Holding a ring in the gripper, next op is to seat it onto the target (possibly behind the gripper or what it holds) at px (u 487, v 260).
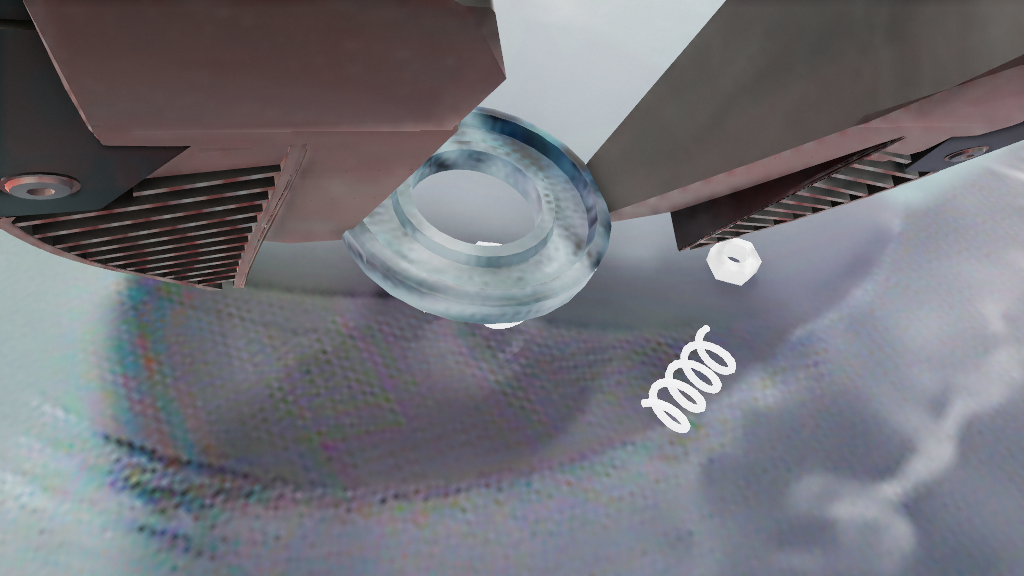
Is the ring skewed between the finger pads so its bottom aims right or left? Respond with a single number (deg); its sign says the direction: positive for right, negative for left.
+1.2
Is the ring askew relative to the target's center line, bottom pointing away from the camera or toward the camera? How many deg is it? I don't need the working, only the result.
1.4° toward
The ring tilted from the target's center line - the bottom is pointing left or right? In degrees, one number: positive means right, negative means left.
-11.0
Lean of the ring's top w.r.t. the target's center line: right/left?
right
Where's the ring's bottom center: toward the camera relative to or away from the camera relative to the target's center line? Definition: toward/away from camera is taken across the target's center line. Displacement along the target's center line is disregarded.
away
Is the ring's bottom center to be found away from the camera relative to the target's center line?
yes
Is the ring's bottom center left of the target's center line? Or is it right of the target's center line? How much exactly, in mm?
3 mm left
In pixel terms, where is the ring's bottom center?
(472, 214)
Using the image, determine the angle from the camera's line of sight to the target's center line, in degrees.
39.3
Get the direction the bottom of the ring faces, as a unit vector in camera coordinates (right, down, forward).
[-0.23, 0.61, 0.76]
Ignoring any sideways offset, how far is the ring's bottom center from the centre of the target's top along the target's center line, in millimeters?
7 mm
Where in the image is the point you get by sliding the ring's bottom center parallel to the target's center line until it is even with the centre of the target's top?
(472, 241)
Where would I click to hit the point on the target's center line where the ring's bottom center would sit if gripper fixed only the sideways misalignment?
(488, 234)
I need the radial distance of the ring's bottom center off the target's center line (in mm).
5
